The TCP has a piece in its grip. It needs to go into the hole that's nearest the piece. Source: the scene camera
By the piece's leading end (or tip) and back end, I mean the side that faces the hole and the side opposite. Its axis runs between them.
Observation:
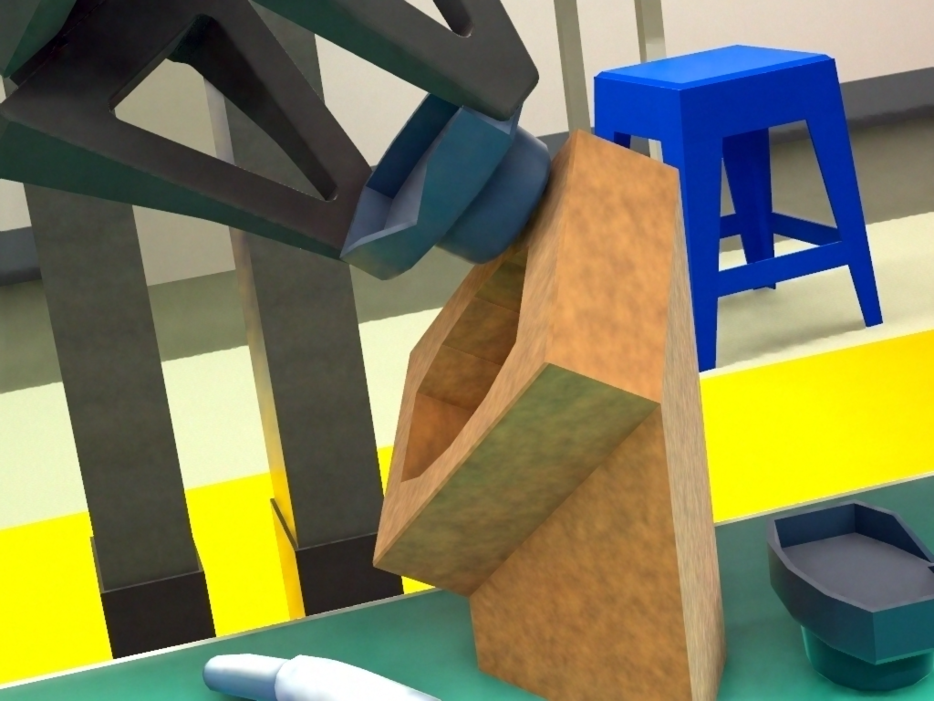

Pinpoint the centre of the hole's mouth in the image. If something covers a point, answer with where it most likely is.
(462, 369)
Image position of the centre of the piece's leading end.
(516, 208)
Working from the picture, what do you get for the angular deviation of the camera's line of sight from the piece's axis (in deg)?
75°
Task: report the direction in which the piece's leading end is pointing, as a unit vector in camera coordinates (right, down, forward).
[0.86, 0.44, 0.27]
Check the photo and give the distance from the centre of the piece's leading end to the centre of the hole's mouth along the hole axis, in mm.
2.4 mm
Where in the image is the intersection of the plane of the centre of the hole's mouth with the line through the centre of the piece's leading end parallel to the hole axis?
(527, 213)
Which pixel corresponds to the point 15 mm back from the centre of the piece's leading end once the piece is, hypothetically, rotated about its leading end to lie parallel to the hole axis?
(444, 180)
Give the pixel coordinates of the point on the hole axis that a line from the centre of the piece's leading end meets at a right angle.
(450, 364)
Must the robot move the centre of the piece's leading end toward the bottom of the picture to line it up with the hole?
yes
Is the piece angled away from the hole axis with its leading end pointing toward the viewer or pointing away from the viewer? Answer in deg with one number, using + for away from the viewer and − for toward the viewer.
+1
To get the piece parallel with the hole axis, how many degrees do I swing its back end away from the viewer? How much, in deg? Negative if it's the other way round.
+1
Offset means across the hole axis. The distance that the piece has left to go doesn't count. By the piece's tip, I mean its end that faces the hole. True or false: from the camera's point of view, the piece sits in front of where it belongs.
True
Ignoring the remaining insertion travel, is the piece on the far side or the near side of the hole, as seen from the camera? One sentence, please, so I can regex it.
It is on the near side.
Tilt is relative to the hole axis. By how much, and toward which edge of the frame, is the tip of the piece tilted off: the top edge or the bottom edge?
7° toward the bottom edge
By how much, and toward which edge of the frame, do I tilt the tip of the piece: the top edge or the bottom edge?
7° toward the top edge
